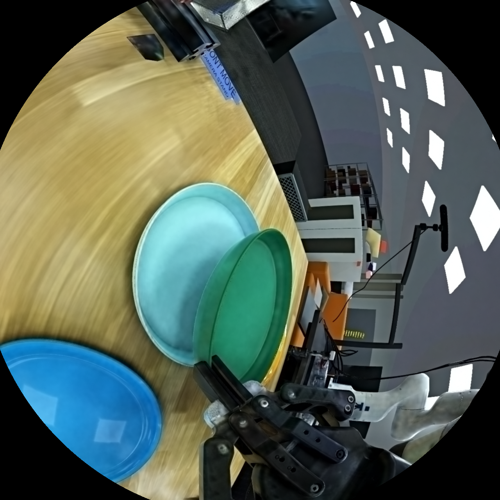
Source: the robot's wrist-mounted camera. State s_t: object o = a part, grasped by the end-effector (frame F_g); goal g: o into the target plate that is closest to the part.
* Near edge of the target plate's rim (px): [141, 248]
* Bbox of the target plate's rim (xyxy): [137, 184, 265, 364]
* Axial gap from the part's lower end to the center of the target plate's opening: 15.9 mm
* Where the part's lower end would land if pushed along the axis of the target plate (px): [235, 313]
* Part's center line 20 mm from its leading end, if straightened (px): [264, 319]

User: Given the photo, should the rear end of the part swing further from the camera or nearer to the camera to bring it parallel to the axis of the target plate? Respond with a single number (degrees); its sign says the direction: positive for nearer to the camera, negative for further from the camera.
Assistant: 6

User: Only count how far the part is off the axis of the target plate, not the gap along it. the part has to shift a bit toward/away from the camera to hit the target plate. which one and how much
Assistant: toward, 30.1 mm

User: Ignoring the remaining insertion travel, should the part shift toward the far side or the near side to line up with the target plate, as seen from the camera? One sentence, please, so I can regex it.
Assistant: It should shift toward the near side.

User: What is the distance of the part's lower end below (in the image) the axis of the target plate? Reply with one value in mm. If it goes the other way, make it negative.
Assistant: 35.3

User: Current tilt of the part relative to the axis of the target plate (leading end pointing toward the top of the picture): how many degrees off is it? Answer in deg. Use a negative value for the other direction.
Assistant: 3

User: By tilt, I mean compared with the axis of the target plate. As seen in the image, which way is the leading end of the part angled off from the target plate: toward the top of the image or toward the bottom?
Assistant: top
